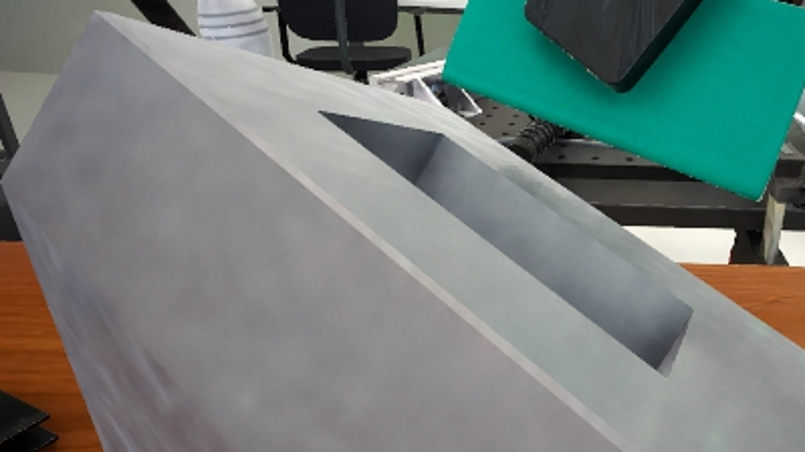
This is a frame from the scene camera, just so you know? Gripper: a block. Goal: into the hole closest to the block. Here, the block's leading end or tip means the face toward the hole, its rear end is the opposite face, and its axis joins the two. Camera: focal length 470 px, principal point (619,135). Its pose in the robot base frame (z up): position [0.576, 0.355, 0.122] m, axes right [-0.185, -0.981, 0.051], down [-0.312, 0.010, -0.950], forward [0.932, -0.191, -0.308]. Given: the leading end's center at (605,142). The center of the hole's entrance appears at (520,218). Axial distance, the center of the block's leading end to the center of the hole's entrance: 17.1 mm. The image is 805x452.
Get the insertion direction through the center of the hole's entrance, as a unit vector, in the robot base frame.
[-0.14, 0.51, -0.85]
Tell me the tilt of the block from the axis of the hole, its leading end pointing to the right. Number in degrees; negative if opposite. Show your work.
Leading end at (605,142)
10 mm back along its center line: (623,93)
If it were straight, that would be at (632,97)
The difference has a component of 9.3 px to the left
At about 5.3 px/mm, that's 9.3 / 5.3 = 1.8 mm
Its rear end leans asin(1.8 / 10) = 10° that way, so its leading end points to the right
=> 10
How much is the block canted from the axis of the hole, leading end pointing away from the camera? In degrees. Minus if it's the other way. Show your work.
If it were straight, the block would be seen about 86° from end-on
It's seen about 89° from end-on
Its rear end leans 89 - 86 = 3° further from the camera, so its leading end points nearer to the camera
=> -3
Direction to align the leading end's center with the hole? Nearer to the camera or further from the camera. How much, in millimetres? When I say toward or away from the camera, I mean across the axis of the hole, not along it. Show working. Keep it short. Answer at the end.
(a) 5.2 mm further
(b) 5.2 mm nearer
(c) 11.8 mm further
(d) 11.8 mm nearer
Leading end at (605,142), hole at (520,218)
Gap along the axis ≈ 17.1 mm
Pushed straight in, it lands at (558,219)
Its miss has a component of 18.1 px further from the camera
Scale that way ≈ 1.53 px/mm
Offset = 18.1 / 1.53 = 11.8 mm
=> d
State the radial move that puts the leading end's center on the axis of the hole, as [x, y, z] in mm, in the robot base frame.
[-9.6, 7.0, 5.8]
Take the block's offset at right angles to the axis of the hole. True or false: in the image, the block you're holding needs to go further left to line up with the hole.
True
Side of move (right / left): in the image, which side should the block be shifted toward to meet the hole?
Left
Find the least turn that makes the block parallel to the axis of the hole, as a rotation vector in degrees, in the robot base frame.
[9, -4, -4]
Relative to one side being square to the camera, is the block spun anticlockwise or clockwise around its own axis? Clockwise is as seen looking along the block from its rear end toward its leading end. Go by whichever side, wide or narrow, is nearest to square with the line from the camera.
Clockwise
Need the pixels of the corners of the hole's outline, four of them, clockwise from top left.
(311,108), (442,133), (694,309), (667,379)
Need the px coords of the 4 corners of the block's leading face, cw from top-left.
(433,77), (513,106), (759,200), (760,203)
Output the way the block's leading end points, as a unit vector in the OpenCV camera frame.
[-0.35, 0.93, -0.01]
